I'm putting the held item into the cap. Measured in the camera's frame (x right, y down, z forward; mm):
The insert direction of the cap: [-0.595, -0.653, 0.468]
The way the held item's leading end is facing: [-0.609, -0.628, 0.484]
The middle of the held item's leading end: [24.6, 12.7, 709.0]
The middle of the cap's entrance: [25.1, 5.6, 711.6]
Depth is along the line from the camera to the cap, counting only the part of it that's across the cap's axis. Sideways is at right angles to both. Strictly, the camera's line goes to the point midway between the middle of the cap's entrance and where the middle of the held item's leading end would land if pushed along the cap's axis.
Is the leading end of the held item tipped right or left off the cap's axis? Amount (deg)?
2° left
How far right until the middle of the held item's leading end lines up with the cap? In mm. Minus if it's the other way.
5.1
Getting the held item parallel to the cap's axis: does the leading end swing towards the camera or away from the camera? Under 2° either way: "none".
none
